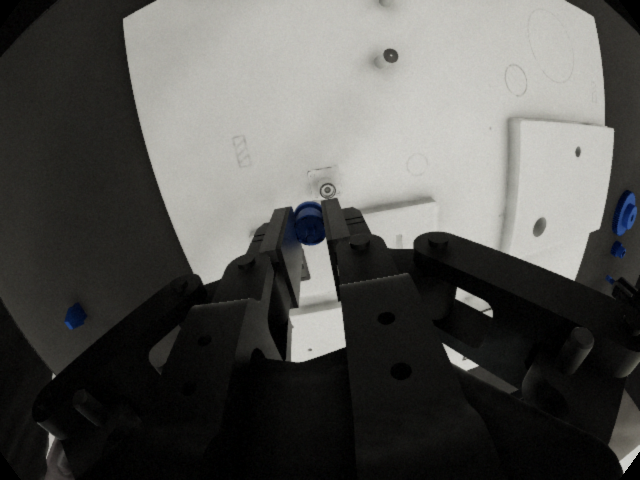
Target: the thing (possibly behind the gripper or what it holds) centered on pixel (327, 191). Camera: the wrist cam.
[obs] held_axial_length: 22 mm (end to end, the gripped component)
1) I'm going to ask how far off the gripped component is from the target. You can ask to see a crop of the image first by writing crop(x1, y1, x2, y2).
crop(240, 150, 340, 250)
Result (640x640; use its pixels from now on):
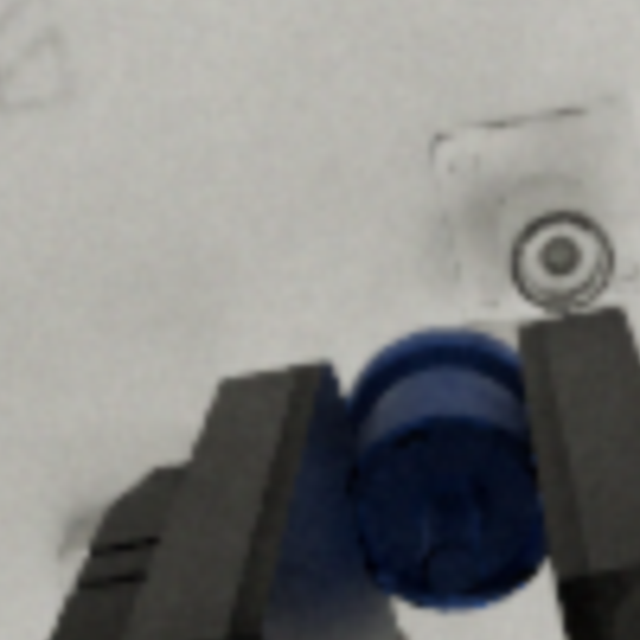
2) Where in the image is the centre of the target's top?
x=562, y=263
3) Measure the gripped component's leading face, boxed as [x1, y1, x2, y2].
[343, 324, 553, 518]
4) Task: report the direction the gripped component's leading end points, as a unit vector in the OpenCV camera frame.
[-0.03, -0.46, 0.89]
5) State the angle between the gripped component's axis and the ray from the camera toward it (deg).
22
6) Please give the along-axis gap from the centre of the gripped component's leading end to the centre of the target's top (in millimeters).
21.7
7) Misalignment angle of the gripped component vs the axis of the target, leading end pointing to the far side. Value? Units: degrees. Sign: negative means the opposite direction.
0
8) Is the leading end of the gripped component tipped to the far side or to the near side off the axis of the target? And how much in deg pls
0°
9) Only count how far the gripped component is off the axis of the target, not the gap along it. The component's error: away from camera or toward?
Away from the camera.
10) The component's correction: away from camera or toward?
Toward the camera.
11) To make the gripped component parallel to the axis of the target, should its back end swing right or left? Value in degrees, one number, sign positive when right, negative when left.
2
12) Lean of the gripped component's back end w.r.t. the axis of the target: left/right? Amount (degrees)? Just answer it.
2° left
